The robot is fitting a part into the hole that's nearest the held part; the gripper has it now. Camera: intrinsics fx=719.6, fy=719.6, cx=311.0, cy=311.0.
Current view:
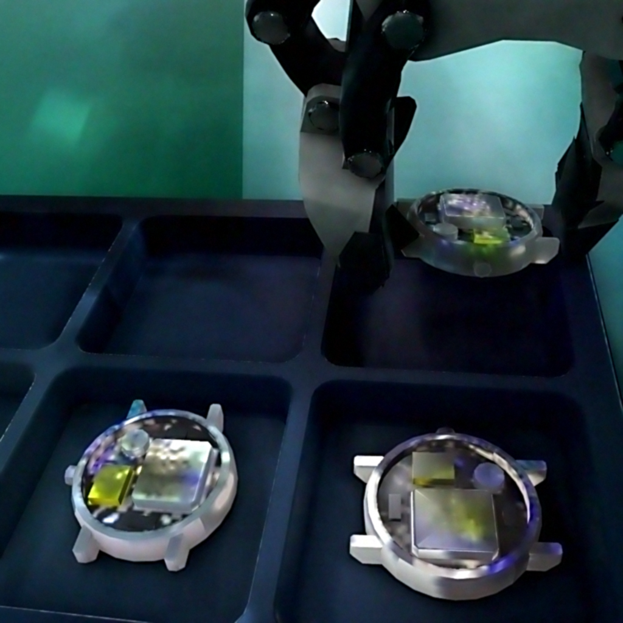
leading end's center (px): x=469, y=246
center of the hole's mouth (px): x=444, y=287
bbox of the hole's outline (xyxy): [318, 219, 576, 378]
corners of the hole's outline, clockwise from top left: x=345, y=219, x=549, y=224, x=576, y=378, x=318, y=364
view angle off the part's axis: 61.5°
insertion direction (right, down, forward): [0.07, 0.74, 0.66]
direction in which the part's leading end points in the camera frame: [-0.02, 0.82, 0.57]
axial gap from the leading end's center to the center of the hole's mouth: 4.3 mm
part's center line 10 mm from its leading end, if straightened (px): x=472, y=216
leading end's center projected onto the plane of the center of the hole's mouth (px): x=468, y=258

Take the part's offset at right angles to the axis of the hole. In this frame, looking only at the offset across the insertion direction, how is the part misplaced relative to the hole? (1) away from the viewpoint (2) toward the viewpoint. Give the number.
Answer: 1

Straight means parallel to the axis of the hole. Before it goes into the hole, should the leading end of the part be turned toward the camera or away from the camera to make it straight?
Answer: away

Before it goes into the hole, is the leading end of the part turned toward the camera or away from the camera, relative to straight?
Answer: toward
